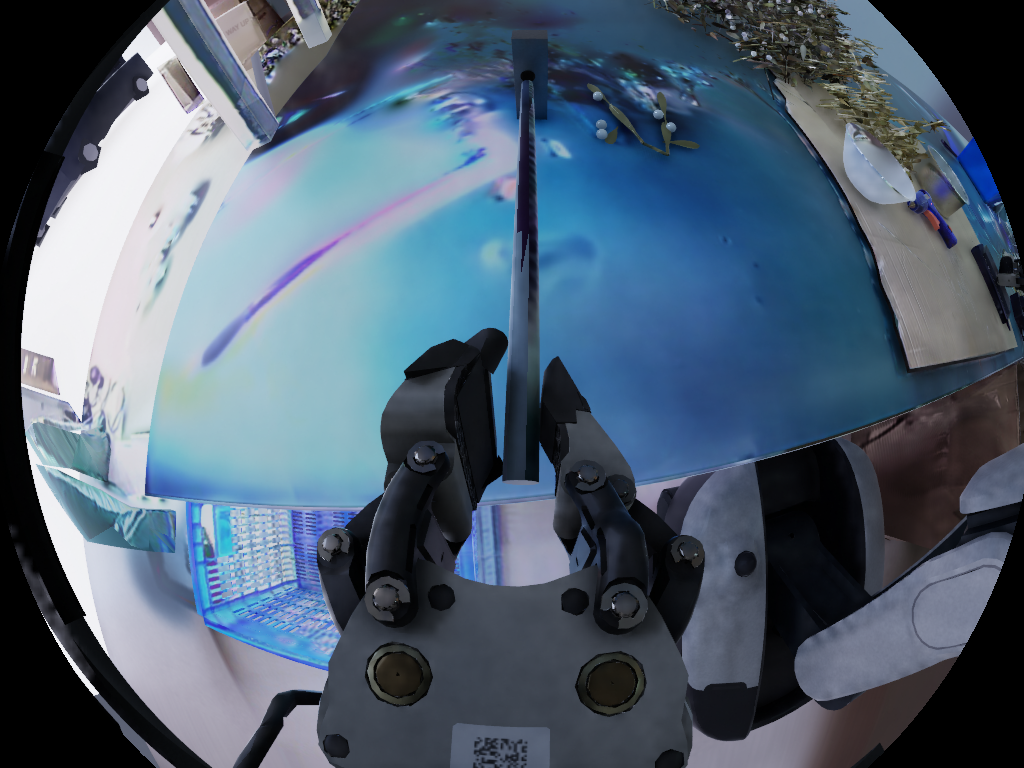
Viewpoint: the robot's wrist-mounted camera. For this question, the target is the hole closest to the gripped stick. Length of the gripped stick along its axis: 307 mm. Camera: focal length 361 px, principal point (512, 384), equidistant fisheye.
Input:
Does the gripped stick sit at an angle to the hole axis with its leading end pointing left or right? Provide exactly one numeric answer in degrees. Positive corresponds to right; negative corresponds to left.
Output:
-0.9
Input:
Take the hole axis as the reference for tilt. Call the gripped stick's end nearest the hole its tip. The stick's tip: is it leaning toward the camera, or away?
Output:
away
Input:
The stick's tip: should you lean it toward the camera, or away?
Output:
toward
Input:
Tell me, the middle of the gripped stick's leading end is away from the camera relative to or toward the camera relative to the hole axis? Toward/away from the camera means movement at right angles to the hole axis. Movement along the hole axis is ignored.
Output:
Away
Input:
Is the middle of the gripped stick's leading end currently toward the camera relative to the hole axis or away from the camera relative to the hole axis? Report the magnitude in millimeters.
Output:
Away, 8 mm
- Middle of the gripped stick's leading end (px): (527, 85)
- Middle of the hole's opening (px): (527, 76)
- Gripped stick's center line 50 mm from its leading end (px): (527, 105)
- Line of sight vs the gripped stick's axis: 19.2°
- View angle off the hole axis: 27.7°
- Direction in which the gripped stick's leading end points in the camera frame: [0.03, -0.92, 0.40]
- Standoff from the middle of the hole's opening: 4 mm
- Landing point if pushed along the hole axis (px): (527, 83)
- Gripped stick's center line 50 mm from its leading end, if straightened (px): (525, 114)
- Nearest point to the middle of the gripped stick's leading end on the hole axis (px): (527, 78)
